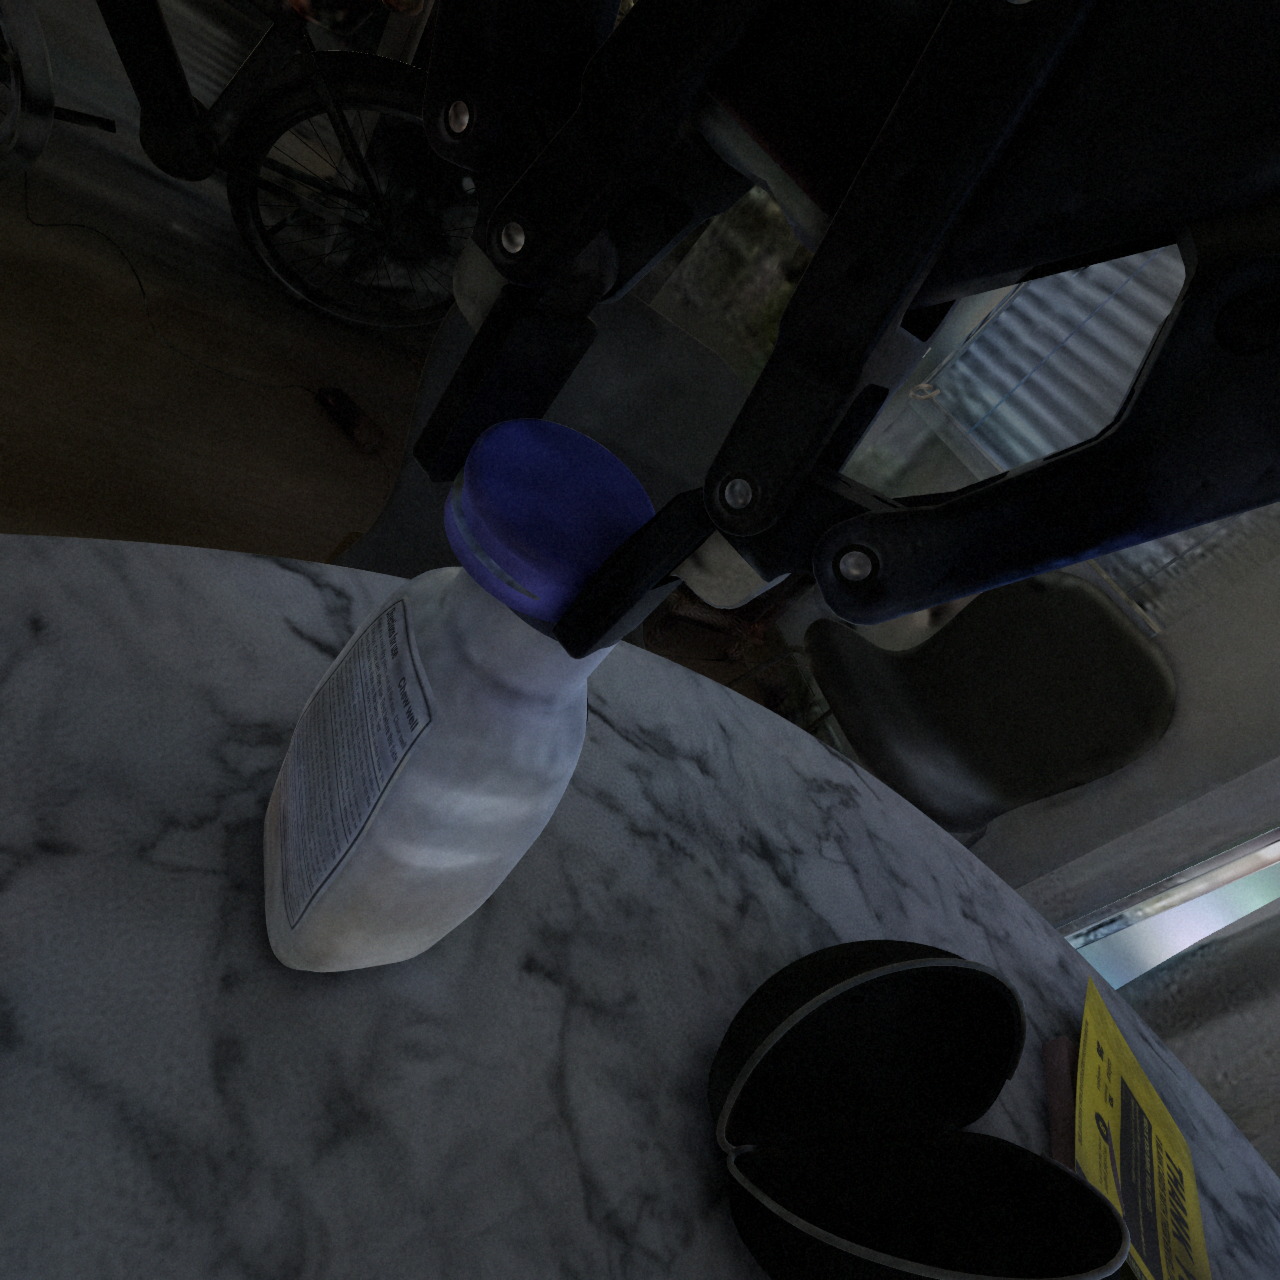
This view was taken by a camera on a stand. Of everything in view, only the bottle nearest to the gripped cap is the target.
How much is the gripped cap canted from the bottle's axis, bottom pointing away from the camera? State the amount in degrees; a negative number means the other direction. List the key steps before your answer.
If it were straight, the gripped cap would be seen about 59° from end-on
It's seen about 49° from end-on
Its back end leans 59 - 49 = 10° closer to the camera, so its bottom points farther from the camera
Answer: +10
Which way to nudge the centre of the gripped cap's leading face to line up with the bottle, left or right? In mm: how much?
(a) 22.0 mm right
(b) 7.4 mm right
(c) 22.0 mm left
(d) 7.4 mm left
b
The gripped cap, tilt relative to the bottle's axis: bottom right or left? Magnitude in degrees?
1° right
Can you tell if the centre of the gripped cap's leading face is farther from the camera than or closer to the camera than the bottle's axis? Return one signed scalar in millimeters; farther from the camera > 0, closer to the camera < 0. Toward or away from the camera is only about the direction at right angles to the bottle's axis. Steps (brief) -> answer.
Bottom at [540, 541], bottle at [557, 581]
Gap along the axis ≈ 4.5 mm
Pushed straight on, it lands at [529, 557]
Its miss has a component of 2.8 px farther from the camera
Scale that way ≈ 2.64 px/mm
Offset = 2.8 / 2.64 = 1.1 mm
Answer: +1.1
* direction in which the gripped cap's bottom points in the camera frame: [-0.51, 0.54, 0.67]
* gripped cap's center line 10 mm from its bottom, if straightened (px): [565, 505]
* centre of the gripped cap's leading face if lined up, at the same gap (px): [568, 566]
